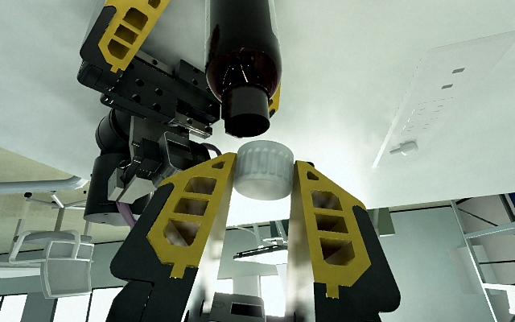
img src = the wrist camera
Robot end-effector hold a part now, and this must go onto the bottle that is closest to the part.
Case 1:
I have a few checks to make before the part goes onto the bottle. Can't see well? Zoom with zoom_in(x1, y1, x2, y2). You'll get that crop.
zoom_in(190, 60, 340, 210)
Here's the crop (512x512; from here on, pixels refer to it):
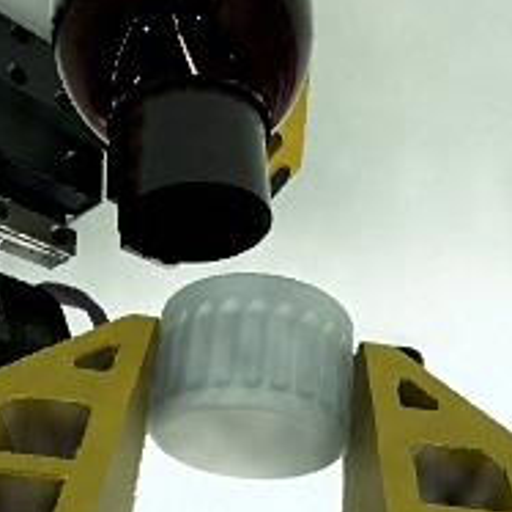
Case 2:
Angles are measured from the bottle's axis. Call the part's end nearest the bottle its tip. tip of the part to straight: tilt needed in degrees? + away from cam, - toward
-6.6°
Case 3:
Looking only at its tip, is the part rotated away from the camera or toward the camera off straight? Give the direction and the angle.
Away from the camera, 6.6°
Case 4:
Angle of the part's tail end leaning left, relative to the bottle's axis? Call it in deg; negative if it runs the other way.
8.9
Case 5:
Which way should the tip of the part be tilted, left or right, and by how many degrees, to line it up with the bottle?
Left, 8.9 degrees
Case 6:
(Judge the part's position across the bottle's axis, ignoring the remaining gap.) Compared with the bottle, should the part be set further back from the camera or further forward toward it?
Further back
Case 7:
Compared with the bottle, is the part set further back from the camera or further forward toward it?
Further forward
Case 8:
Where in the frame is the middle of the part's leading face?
[256, 327]
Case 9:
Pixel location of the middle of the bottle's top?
[195, 225]
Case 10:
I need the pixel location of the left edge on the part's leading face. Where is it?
[161, 322]
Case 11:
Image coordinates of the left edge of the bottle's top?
[117, 231]
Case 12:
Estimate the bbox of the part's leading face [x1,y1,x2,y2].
[160, 271, 354, 374]
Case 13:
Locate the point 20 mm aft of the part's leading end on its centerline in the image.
[246, 447]
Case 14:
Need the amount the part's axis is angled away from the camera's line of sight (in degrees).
58.8°
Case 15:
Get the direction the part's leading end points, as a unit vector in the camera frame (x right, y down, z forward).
[0.09, -0.86, 0.50]
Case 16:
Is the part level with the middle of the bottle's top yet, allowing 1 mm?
no
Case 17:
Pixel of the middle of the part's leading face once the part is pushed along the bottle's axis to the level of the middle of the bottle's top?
[247, 215]
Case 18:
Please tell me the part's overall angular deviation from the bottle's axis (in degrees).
11.0°
